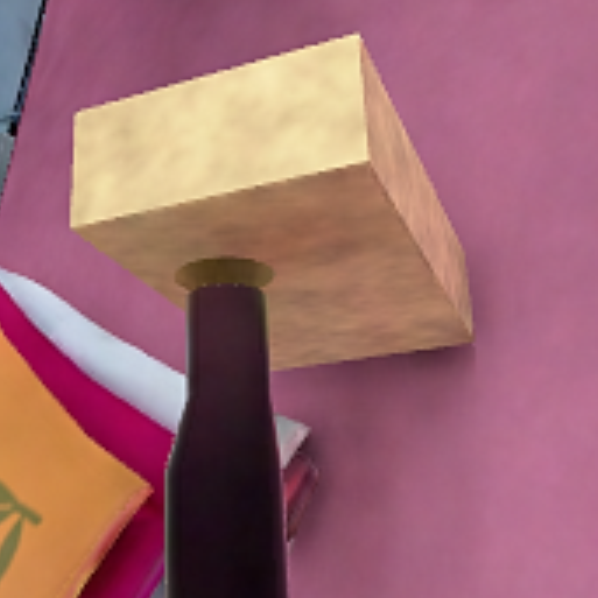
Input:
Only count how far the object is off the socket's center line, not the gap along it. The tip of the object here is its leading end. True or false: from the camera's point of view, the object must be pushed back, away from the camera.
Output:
True
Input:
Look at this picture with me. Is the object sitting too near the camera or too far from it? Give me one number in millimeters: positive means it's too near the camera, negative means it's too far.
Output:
+17 mm
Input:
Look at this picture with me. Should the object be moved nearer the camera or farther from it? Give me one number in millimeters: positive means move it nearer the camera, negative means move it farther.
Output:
-17 mm
